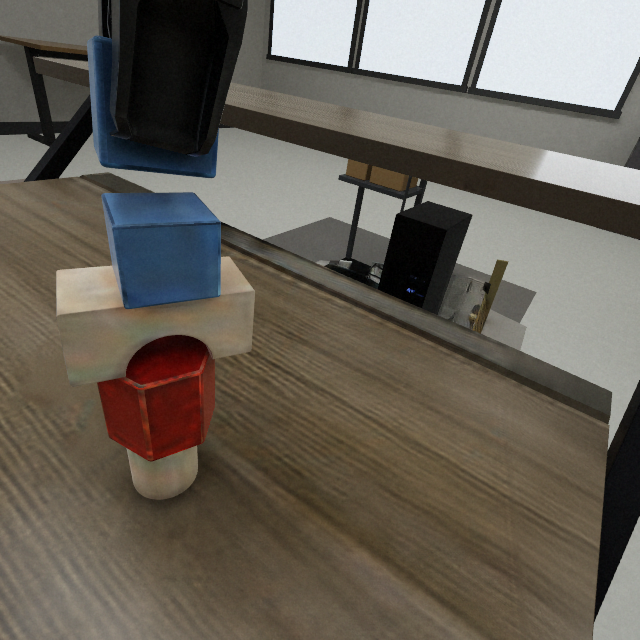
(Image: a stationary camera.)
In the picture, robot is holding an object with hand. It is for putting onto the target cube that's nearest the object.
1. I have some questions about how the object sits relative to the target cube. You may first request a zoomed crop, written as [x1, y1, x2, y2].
[80, 90, 280, 290]
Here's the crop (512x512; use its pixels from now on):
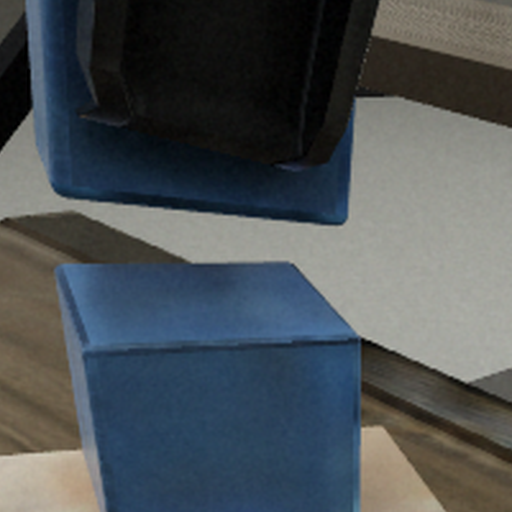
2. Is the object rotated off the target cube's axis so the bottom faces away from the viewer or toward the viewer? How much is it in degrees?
Toward, 4°
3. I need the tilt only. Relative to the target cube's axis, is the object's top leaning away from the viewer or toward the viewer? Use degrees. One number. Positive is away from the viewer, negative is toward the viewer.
4
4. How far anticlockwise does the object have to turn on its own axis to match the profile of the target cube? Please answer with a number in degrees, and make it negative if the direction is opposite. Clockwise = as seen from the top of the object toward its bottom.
2
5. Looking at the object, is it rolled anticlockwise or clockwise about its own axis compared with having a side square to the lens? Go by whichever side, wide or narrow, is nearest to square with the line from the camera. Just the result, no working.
Anticlockwise
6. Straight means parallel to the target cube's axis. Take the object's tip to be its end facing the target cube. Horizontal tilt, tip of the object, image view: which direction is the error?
Left
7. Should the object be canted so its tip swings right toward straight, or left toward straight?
Right
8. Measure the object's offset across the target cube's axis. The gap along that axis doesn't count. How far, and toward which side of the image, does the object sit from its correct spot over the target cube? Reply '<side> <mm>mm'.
left 0.6mm
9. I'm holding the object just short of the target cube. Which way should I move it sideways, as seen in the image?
Right.
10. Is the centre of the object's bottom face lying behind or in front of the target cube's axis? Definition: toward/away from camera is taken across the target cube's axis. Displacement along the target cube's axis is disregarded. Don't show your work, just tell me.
Behind
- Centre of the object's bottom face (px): [189, 189]
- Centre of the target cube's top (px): [203, 297]
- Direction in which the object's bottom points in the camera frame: [-0.19, 0.87, 0.45]
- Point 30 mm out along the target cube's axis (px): [181, 17]
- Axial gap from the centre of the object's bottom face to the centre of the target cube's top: 11.2 mm
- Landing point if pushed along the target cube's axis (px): [197, 282]
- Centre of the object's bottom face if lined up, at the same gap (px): [196, 202]
